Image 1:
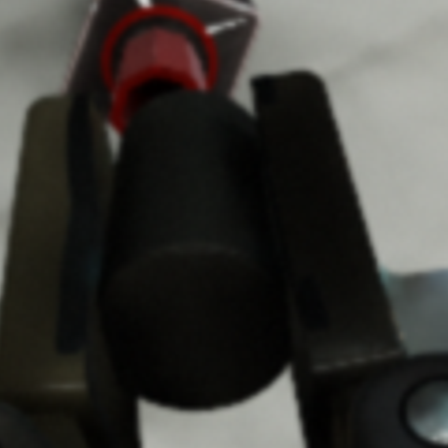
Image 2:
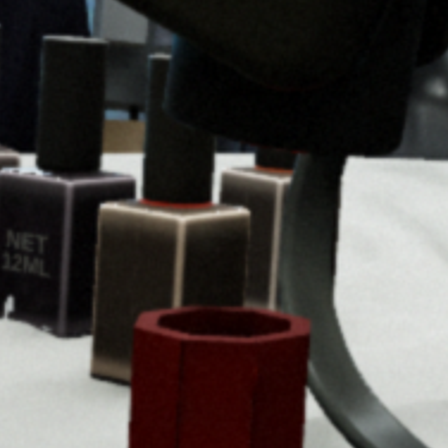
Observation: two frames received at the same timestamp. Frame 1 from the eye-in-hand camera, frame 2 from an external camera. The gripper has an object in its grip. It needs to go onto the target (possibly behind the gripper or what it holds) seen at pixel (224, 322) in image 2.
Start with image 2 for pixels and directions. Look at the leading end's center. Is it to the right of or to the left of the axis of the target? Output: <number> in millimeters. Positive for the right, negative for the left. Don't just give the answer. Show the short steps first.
Leading end at (283, 128), target at (224, 322)
Gap along the axis ≈ 13.9 mm
Pushed straight on, it lands at (270, 318)
Its miss has a component of 46.1 px to the right
Scale that way ≈ 14.33 px/mm
Offset = 46.1 / 14.33 = 3.2 mm
=> +3.2
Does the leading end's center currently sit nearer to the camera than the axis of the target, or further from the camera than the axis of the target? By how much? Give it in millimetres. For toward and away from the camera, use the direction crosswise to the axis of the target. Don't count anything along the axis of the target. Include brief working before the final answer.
Image 2: leading end at (283, 128), target at (224, 322)
Image 1: leading end at (193, 158), target at (159, 113)
Let g be the gap along the axis, d the offset away from image 2's camera, and s the offset to the right in image 2
s ≈ 3.2 mm
In image 2 it looks 14.0 mm out along the axis: 0.98 g + 0.2 d = 14.0
In image 1 it looks 3.5 mm across the axis (right is positive): 0.88 d + 0.47 s = 3.5
Solving: g = 13.8 mm, d = 2.3 mm
=> further, 2.3 mm
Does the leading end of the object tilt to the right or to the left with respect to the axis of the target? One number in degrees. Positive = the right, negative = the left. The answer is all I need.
-5
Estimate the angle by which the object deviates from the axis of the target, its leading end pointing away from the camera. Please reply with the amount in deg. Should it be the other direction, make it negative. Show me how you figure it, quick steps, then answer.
If it were straight, the object would be seen about 85° from end-on
It's seen about 79° from end-on
Its back end leans 85 - 79 = 6° nearer to the camera, so its leading end points further from the camera
=> +6
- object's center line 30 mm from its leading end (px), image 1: (194, 303)
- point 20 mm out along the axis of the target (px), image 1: (162, 160)
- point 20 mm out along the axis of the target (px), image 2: (242, 40)
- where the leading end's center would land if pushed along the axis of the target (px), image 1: (187, 126)
